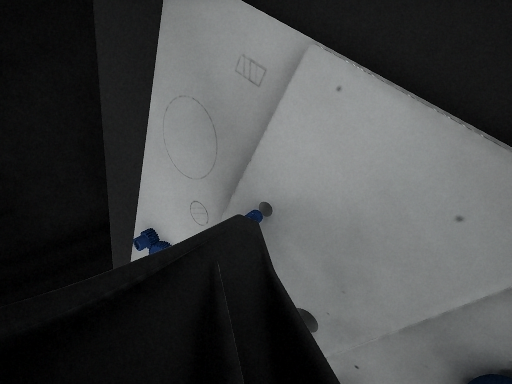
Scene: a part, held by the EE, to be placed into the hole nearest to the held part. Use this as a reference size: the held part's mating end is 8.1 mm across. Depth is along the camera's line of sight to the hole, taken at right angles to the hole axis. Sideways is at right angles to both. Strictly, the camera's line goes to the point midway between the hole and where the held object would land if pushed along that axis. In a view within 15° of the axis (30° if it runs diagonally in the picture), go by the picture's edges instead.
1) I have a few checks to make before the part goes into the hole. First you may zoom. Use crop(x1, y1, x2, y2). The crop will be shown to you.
crop(200, 150, 300, 250)
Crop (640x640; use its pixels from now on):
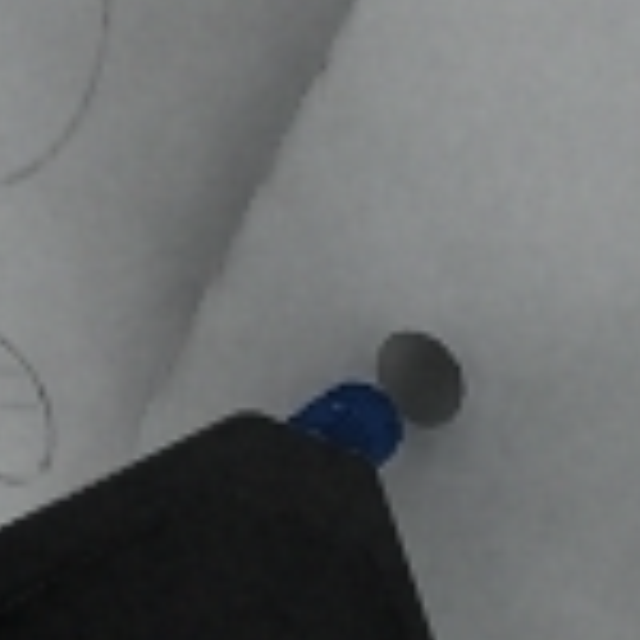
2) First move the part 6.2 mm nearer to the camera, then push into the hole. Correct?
Not yet. Swing the part's rear end 11° further from the camera, pivoting on its leading end. Then make that move, and push it straight in.
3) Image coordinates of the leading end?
[360, 422]
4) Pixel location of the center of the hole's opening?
[418, 379]
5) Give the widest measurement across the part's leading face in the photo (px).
91
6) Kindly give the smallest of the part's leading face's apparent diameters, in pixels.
77
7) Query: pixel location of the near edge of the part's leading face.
[392, 399]
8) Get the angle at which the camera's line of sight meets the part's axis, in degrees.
32
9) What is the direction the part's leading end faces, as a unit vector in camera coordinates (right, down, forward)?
[0.41, -0.22, 0.88]
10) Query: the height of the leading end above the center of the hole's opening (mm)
2.6
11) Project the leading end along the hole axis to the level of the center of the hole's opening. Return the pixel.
[376, 411]
